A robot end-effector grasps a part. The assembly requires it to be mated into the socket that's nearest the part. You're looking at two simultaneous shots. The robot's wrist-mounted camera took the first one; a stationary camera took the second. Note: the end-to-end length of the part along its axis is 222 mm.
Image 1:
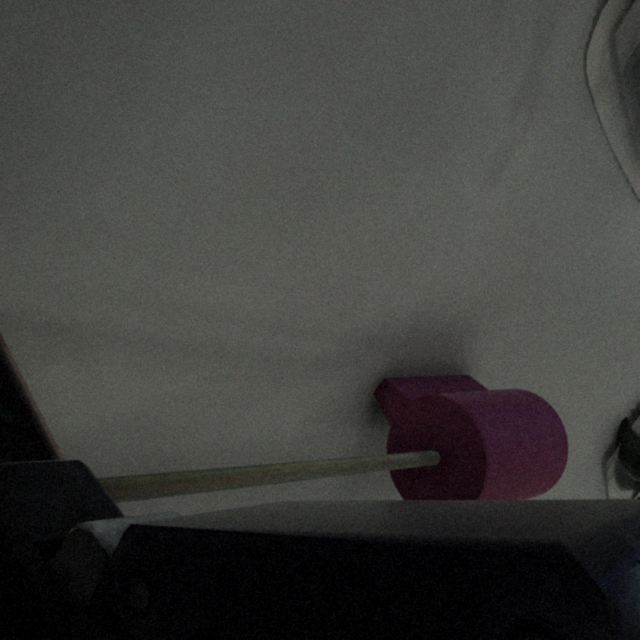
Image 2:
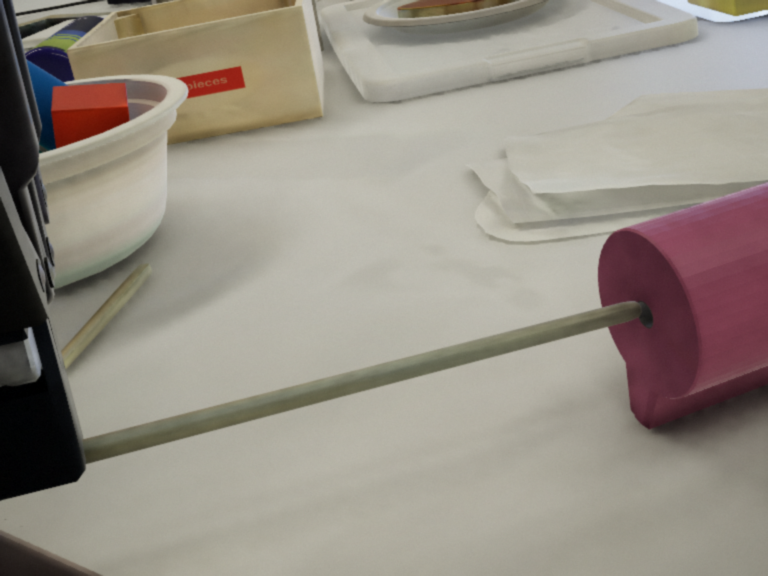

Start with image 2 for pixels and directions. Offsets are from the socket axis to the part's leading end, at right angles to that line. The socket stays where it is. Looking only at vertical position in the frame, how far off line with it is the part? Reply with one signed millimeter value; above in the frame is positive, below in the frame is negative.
+1.8 mm

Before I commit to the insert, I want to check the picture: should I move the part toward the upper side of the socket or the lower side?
Move it toward the lower side in the picture.

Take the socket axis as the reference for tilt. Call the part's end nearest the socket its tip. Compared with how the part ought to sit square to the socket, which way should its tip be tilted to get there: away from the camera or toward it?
Away from the camera

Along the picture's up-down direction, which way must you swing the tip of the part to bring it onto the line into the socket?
Upward

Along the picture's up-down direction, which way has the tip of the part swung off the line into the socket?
Downward

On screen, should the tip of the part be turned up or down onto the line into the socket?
up
